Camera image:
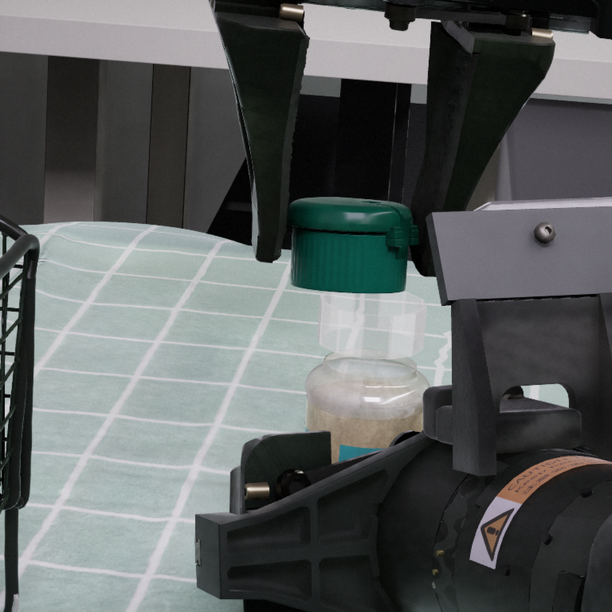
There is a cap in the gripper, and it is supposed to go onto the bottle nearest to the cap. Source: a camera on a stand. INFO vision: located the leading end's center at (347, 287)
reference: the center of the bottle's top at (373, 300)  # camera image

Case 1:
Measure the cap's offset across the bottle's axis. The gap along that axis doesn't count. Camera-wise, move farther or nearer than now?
Farther
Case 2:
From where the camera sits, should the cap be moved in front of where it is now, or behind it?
behind
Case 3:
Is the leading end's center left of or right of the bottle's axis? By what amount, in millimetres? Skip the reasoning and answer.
left, 7.6 mm
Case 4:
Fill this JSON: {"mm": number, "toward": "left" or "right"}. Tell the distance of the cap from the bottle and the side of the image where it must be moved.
{"mm": 7.6, "toward": "right"}
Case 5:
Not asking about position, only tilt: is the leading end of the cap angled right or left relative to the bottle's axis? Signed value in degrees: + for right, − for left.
1
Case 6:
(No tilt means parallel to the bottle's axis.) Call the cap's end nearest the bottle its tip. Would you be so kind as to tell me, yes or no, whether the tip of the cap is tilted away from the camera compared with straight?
No
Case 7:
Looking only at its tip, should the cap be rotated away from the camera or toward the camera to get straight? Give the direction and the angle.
Away from the camera, 10°
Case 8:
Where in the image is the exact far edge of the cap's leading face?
(348, 282)
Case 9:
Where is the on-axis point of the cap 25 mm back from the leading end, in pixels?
(351, 201)
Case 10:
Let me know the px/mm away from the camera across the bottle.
1.0
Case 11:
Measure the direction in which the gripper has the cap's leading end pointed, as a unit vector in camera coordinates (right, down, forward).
[-0.05, 0.99, 0.11]
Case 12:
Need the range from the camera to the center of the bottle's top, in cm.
62.5 cm
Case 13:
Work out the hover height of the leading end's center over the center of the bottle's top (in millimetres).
4.4 mm
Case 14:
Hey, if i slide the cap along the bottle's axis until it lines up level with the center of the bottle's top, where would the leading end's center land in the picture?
(346, 302)
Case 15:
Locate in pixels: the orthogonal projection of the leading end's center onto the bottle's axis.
(374, 286)
